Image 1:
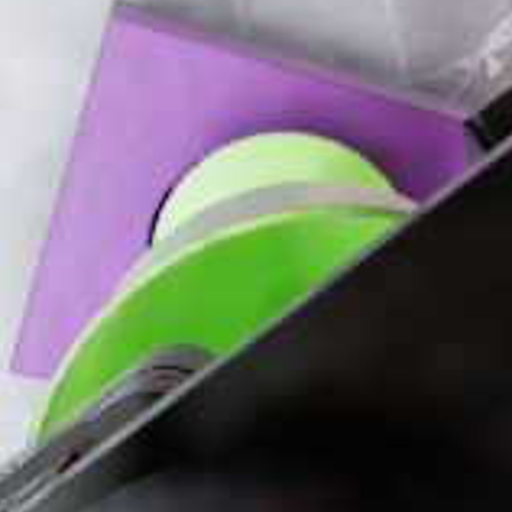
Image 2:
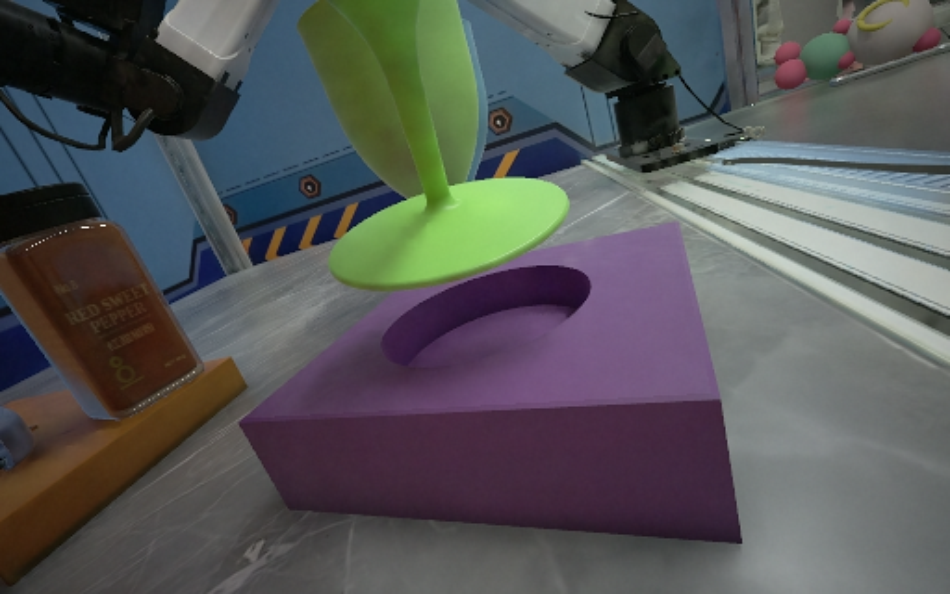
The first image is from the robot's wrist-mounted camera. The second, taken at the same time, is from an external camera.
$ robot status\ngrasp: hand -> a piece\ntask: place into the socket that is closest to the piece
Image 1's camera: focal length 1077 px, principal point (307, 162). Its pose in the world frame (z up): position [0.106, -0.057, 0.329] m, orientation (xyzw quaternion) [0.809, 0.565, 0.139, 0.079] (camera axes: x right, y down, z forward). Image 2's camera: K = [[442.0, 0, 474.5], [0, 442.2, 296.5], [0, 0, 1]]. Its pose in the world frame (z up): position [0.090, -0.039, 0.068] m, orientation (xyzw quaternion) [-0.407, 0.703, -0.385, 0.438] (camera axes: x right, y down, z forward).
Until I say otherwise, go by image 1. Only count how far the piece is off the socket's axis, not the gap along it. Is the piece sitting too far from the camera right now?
No

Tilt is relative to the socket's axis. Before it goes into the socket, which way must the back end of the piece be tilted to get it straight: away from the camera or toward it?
The back end must be tilted 11° away from the camera.

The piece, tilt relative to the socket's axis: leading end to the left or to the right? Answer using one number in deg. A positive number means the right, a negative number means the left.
1
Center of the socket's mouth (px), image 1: (268, 253)
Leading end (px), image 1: (284, 263)
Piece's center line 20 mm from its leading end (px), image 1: (287, 278)
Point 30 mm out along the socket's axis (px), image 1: (278, 291)
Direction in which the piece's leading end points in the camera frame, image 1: [-0.06, -0.11, 0.99]
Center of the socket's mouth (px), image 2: (482, 307)
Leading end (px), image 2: (447, 227)
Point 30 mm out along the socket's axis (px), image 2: (455, 227)
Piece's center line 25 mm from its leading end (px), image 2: (423, 146)
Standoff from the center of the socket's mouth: 32.4 mm
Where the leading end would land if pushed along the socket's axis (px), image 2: (478, 319)
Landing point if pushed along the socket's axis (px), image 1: (272, 224)

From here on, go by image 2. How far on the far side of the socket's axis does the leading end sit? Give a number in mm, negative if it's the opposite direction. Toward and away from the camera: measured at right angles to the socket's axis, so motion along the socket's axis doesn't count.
-9.3

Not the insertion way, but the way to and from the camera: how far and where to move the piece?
9.3 mm farther from the camera
